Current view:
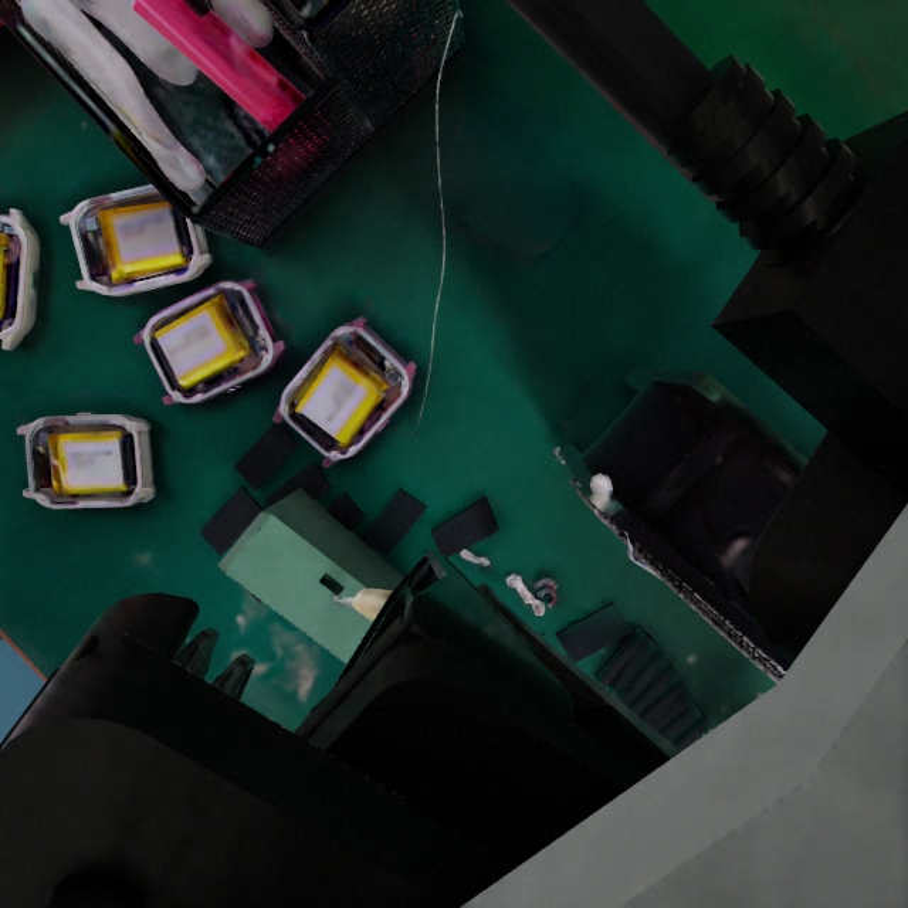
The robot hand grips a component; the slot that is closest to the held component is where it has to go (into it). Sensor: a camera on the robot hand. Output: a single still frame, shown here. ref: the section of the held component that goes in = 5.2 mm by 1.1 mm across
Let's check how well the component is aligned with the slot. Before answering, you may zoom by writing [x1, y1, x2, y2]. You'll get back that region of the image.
[250, 510, 400, 660]
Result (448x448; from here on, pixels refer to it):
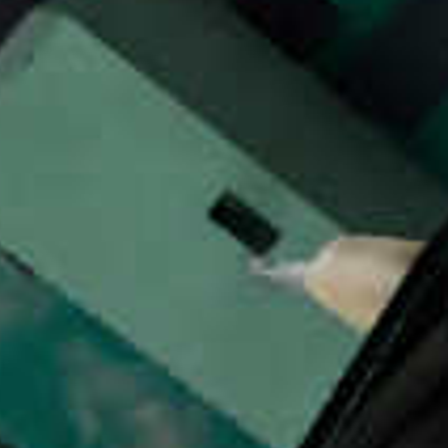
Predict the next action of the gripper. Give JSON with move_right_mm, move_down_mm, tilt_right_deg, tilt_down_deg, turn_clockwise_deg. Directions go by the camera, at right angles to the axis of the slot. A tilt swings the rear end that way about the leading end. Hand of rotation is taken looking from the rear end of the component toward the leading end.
{"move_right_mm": -1.3, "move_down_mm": -4.3, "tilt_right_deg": -2, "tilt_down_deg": 3, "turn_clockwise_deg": 2}
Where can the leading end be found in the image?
[260, 270]
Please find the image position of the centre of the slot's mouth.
[244, 224]
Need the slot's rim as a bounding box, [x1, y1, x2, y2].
[205, 188, 284, 260]
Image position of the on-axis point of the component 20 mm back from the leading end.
[310, 280]
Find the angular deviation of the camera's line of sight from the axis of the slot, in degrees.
11.5
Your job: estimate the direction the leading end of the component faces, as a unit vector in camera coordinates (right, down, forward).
[-0.36, 0.13, 0.92]
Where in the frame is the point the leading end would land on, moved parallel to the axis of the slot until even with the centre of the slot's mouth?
[257, 269]
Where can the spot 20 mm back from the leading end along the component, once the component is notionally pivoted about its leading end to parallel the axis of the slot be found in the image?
[302, 294]
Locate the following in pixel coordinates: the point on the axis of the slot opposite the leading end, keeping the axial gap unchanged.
[247, 225]
